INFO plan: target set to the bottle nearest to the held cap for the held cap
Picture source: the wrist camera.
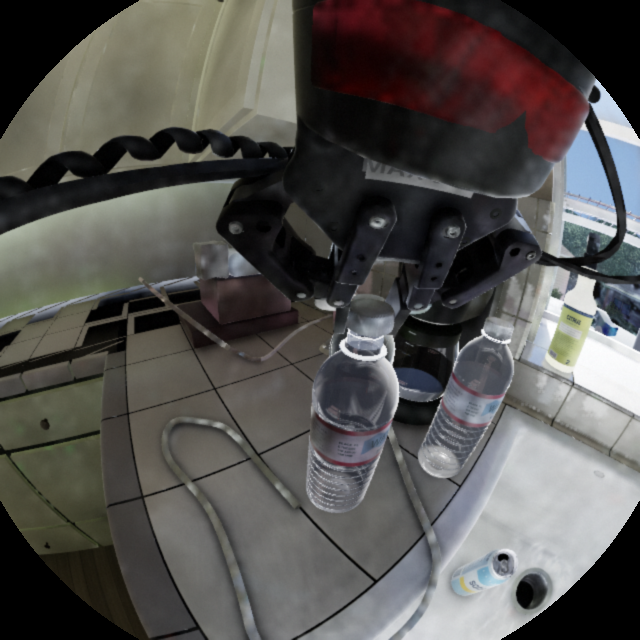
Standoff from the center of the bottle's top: 8.0 mm
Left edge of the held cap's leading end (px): (344, 320)
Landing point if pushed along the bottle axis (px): (367, 336)

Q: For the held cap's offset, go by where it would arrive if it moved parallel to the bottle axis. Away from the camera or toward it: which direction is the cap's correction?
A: Away from the camera.
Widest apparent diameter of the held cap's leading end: 49 px
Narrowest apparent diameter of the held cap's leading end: 23 px

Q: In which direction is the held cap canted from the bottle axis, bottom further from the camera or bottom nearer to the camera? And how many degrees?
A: 6 degrees further

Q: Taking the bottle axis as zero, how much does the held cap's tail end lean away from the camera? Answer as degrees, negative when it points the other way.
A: -6

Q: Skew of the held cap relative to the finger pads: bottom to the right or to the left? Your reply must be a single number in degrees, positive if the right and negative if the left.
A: 0
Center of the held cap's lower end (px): (368, 324)
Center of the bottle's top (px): (365, 332)
